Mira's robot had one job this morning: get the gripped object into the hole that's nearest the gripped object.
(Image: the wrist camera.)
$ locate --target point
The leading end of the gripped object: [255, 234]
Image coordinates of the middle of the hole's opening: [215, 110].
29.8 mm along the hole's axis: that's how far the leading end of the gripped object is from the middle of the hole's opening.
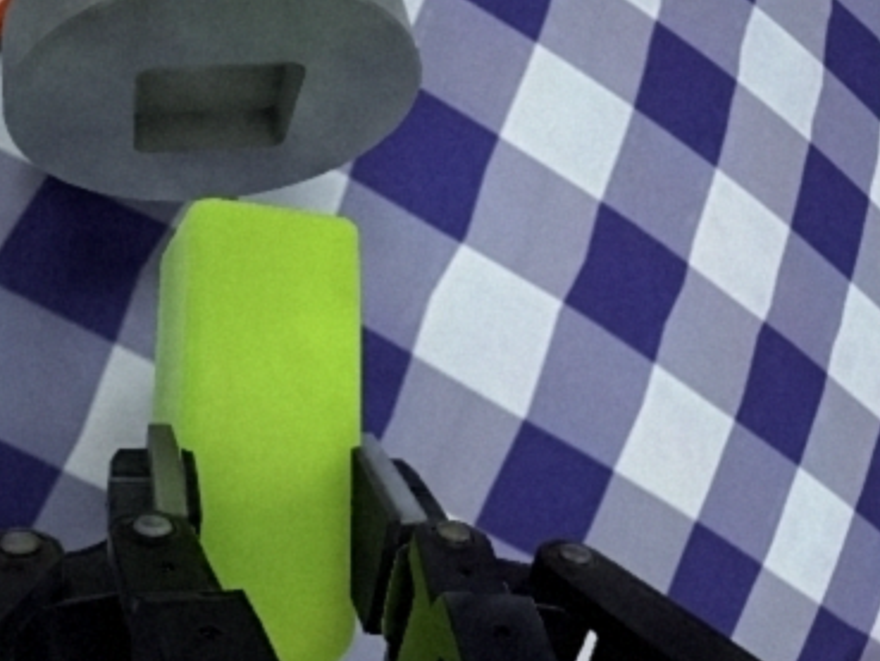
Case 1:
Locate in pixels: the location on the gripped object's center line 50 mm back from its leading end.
[248, 481]

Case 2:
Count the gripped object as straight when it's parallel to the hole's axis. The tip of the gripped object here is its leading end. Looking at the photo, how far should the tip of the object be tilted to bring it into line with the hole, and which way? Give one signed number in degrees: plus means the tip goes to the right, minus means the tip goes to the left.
-8°

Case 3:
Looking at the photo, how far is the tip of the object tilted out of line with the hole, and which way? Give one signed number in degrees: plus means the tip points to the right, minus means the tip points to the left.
8°

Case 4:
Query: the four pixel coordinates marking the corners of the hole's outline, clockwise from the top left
[134, 69], [309, 62], [282, 146], [133, 154]

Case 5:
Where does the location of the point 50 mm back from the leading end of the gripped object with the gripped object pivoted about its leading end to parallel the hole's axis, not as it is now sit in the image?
[284, 480]

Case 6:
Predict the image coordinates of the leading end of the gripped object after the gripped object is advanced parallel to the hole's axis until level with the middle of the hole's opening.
[236, 109]

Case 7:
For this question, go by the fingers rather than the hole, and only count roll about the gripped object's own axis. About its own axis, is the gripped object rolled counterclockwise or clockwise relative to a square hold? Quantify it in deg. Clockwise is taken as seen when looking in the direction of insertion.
clockwise, 7°

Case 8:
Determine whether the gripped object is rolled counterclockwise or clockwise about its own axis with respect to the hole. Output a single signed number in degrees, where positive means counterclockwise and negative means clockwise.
-9

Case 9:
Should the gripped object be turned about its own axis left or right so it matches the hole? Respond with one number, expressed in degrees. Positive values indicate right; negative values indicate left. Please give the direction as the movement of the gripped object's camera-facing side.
-9

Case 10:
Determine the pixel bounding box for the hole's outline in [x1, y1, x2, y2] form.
[133, 62, 309, 154]

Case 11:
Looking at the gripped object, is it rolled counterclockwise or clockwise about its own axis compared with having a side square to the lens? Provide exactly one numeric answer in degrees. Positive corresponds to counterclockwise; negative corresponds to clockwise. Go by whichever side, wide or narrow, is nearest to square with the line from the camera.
-17

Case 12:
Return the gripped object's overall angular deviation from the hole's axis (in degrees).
8°
